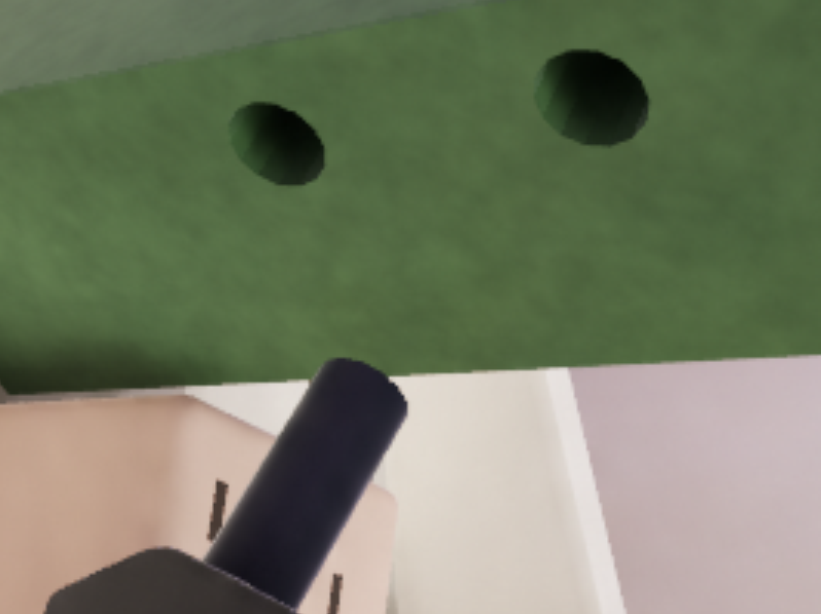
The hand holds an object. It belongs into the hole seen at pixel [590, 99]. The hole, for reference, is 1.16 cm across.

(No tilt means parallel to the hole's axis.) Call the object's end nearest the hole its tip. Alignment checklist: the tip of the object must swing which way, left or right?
left
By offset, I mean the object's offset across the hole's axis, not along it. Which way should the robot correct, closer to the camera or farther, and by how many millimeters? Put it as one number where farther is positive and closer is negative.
-22.9 mm
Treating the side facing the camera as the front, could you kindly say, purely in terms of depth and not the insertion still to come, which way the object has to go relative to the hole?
Toward the front
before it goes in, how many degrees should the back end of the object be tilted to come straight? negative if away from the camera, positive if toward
+5°
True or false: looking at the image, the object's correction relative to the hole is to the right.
True
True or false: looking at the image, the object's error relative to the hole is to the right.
False
